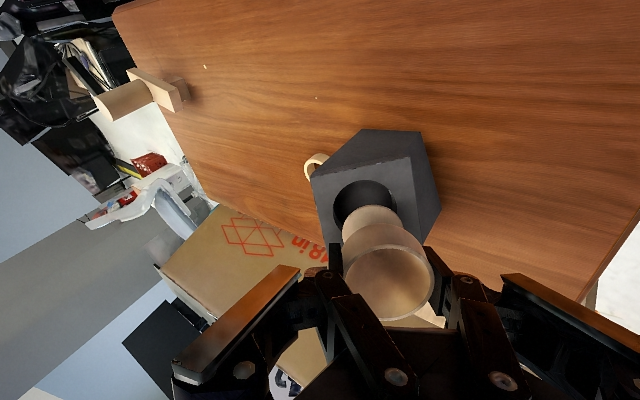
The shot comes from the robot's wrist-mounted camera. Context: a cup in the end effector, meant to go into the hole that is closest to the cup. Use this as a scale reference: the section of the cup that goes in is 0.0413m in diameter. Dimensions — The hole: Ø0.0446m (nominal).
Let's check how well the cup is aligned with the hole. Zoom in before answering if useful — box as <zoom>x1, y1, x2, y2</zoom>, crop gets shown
<zoom>240, 140, 420, 320</zoom>
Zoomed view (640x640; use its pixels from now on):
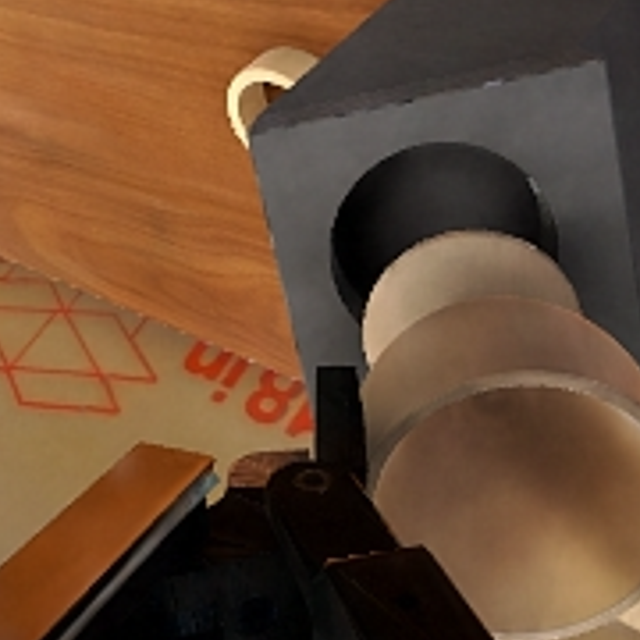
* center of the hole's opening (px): [443, 253]
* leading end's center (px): [469, 325]
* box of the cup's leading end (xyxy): [364, 228, 576, 415]
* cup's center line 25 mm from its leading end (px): [488, 393]
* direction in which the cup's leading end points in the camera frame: [0.05, -0.36, 0.93]
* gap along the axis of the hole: 5.2 mm
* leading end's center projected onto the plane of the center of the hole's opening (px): [466, 316]
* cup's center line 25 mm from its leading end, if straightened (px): [486, 377]
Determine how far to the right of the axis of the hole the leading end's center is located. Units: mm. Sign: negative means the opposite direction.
+0.5
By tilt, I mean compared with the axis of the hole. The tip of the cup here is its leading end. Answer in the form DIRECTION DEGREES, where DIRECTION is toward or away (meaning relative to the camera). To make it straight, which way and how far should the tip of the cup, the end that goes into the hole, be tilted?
away 7
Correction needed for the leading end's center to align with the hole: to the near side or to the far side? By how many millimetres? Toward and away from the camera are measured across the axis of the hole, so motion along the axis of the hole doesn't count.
13.9 mm to the near side
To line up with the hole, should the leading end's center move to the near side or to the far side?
near side
